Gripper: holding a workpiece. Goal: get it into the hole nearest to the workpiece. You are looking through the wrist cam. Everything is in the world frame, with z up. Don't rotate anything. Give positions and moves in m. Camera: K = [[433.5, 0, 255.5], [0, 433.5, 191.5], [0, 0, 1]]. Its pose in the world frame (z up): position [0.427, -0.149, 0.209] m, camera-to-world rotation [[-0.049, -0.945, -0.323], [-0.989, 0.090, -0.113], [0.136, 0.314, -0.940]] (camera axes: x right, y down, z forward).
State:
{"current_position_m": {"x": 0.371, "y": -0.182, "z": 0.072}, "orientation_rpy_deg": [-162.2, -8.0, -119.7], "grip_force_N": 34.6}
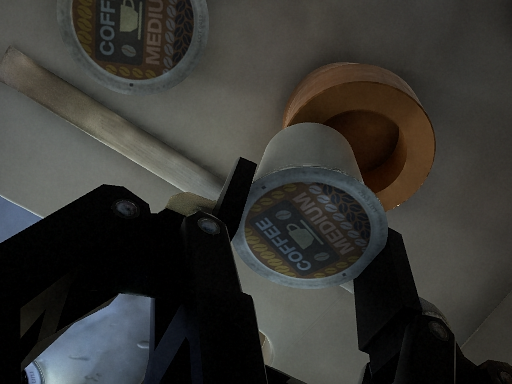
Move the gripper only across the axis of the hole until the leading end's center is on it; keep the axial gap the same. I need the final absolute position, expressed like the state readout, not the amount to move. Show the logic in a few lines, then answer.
Now at {"x": 0.371, "y": -0.182, "z": 0.072}
Move by {"x": -0.002, "y": -0.019, "z": 0.005}
x: 0.371 - 0.002 = 0.369
y: -0.182 - 0.019 = -0.201
z: 0.072 + 0.005 = 0.077
Answer: {"x": 0.369, "y": -0.201, "z": 0.077}
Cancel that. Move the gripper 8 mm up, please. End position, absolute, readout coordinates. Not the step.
{"x": 0.371, "y": -0.182, "z": 0.080}
